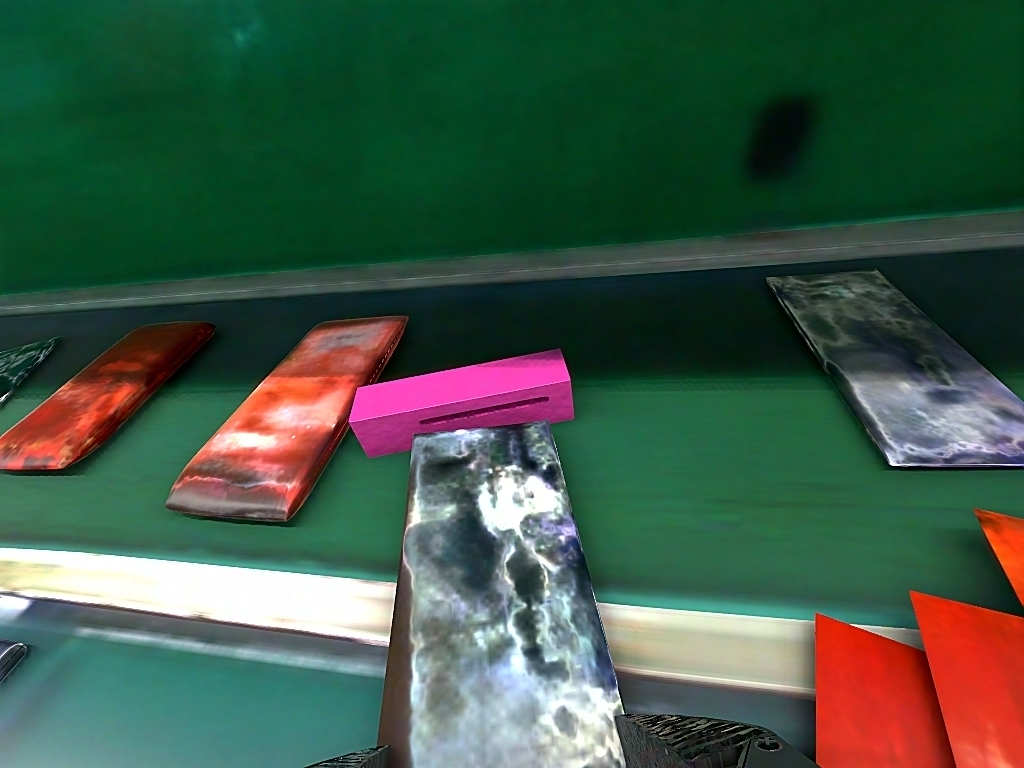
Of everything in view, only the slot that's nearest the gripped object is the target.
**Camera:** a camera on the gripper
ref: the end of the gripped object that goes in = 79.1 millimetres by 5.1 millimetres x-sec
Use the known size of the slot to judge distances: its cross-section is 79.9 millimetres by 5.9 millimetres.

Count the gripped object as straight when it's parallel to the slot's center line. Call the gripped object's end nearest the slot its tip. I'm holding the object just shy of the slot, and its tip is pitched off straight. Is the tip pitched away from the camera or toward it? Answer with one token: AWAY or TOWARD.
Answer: AWAY
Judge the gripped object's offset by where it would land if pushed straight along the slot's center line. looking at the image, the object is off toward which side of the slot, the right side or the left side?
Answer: the left side
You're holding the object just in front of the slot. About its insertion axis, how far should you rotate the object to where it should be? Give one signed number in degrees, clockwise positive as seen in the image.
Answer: -7°
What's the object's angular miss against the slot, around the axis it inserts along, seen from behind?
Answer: 7 degrees clockwise
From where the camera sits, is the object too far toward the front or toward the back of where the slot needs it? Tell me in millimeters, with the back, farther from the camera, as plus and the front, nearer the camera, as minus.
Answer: +1.9 mm
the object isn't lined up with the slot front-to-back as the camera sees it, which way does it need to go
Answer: forward, toward the camera
